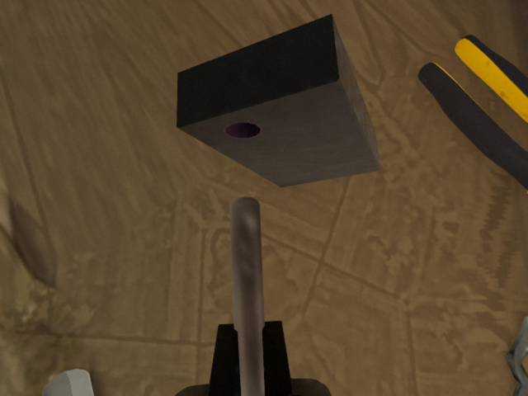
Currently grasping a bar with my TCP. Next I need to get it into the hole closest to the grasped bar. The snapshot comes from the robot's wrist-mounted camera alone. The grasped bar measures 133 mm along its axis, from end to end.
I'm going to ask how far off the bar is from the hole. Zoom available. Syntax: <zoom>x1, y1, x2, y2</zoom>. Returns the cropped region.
<zoom>110, 90, 350, 330</zoom>
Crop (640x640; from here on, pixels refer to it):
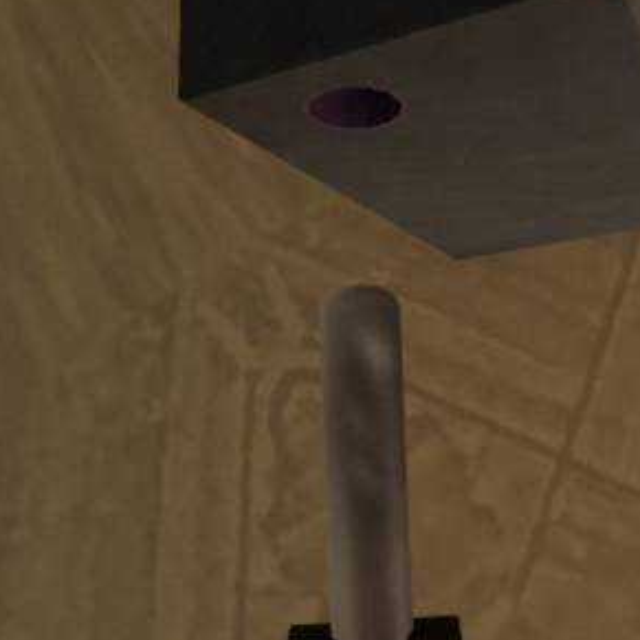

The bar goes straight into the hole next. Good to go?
Not yet. Swing the bar's back end 12° towards the camera, pivoting on its leading end. Move the bar 2.4 mm towards the camera. Then guide it straight in.
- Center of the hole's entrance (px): (355, 108)
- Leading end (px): (358, 283)
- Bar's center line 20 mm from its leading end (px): (364, 419)
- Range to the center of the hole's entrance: 13.7 cm
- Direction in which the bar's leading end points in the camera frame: [-0.05, -1.00, 0.03]
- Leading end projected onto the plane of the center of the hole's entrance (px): (352, 115)
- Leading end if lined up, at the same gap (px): (361, 279)
